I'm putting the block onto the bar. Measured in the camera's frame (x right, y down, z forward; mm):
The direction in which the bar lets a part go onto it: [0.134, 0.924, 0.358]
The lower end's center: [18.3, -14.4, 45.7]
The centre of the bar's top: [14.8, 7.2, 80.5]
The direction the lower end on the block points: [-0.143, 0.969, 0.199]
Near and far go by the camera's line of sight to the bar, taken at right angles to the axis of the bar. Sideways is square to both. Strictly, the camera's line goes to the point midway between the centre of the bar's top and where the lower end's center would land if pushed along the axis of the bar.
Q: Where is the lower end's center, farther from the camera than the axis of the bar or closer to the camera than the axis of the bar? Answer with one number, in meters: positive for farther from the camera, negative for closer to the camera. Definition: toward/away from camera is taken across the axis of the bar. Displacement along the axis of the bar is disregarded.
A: -0.0222
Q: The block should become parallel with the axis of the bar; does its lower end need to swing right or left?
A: right
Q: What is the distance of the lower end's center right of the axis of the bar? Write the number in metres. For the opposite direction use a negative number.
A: +0.0132
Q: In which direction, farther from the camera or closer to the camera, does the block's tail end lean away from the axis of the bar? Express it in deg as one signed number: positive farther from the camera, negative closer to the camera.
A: +13.1
